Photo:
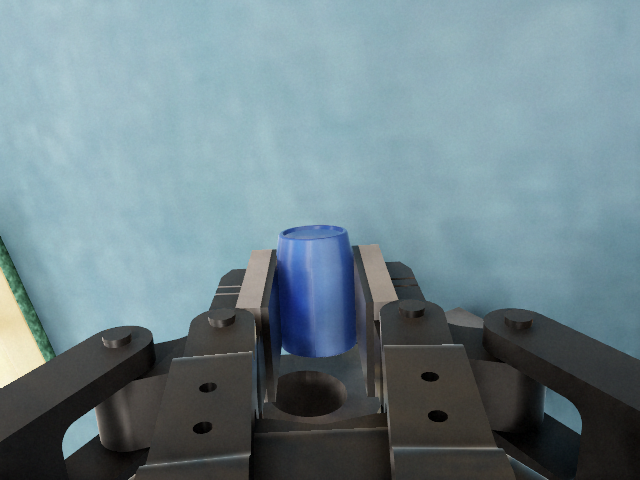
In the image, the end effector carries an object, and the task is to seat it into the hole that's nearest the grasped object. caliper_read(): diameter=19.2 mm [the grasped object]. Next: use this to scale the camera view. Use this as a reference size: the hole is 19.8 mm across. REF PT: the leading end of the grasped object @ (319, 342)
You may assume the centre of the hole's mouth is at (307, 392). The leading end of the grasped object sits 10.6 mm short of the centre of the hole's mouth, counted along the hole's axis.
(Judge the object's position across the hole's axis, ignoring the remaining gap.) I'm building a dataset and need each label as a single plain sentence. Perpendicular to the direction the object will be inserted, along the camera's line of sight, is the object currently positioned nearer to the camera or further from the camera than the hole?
It is positioned further from the camera.
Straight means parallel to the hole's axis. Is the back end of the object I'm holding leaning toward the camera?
No.
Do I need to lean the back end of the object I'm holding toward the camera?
Yes.
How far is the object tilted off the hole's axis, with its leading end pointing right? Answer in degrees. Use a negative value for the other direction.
5
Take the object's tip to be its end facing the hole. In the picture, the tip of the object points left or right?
right
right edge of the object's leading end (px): (356, 341)
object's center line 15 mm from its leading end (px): (316, 286)
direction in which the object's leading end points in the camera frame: [0.05, 0.97, 0.22]
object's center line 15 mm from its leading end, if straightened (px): (321, 289)
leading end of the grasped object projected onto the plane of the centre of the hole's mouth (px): (317, 378)
